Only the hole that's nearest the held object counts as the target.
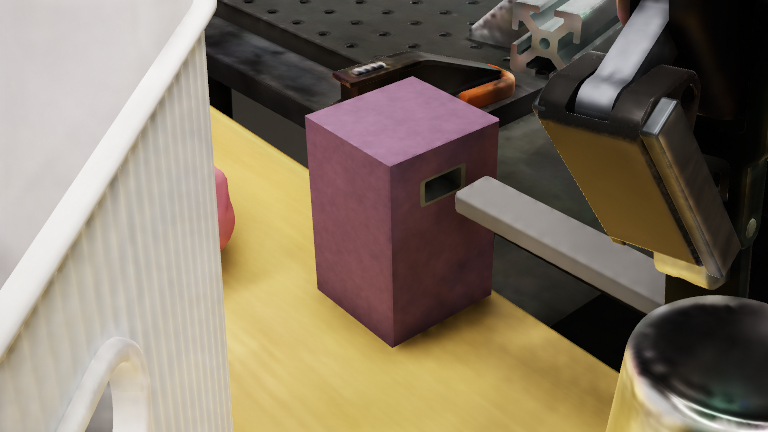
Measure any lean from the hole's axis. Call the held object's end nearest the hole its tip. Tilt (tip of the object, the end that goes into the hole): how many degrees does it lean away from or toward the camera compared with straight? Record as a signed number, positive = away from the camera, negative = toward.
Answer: -5°

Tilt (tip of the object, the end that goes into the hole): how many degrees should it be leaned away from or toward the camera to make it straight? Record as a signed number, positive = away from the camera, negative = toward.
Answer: 5°

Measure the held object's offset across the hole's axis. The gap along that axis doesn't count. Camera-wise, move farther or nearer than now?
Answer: Nearer

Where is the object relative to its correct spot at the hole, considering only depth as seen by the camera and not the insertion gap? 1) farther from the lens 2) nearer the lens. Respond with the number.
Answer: 1

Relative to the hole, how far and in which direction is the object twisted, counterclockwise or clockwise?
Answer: It's twisted 5° counterclockwise.

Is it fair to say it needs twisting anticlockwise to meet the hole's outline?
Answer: No

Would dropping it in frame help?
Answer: Yes

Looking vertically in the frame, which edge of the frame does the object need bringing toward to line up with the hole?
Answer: The bottom edge

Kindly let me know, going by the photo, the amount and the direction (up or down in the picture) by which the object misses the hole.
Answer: Up, 2 mm
